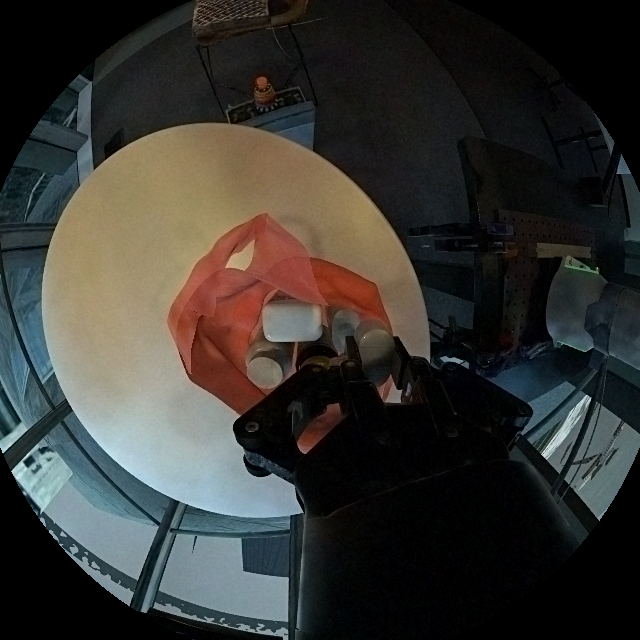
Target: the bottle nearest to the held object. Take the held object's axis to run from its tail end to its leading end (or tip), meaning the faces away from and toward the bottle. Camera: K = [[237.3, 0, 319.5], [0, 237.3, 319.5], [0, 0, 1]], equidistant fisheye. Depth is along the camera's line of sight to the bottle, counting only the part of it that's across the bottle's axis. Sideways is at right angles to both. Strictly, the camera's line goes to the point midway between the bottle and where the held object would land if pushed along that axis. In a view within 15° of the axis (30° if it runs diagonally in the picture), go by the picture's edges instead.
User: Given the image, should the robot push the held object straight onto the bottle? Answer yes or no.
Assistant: No. Tilt the held object's tail end 5 degrees to the right, pivoting on its leading end. Move the held object 1.2 cm to the left and 0.3 cm away from the viewer. Then guide it straight on.
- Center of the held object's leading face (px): (370,347)
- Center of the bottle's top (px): (348,337)
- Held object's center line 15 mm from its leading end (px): (373,357)
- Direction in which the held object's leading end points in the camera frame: [0.03, -0.34, 0.94]
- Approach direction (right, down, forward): [-0.05, -0.30, 0.95]
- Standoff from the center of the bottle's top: 4.2 cm
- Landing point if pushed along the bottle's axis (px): (358,328)
